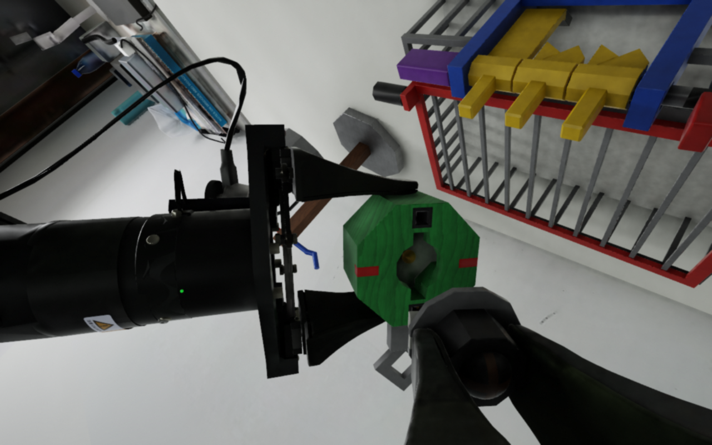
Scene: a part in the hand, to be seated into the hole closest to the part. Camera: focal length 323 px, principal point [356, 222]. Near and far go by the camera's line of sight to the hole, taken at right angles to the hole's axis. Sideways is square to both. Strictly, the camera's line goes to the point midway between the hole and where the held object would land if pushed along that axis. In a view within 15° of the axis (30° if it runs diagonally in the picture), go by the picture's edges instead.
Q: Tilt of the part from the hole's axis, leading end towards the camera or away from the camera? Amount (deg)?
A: 4° away
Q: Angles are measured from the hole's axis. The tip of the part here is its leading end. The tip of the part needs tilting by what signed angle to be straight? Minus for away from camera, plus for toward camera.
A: +4°
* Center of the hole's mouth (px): [419, 267]
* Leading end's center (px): [450, 315]
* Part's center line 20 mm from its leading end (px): [469, 348]
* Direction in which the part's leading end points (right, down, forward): [-0.05, -0.29, 0.95]
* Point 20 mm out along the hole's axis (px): [437, 283]
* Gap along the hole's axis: 38.2 mm
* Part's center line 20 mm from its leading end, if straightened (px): [478, 345]
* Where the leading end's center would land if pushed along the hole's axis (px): [414, 277]
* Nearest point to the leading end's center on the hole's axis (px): [457, 302]
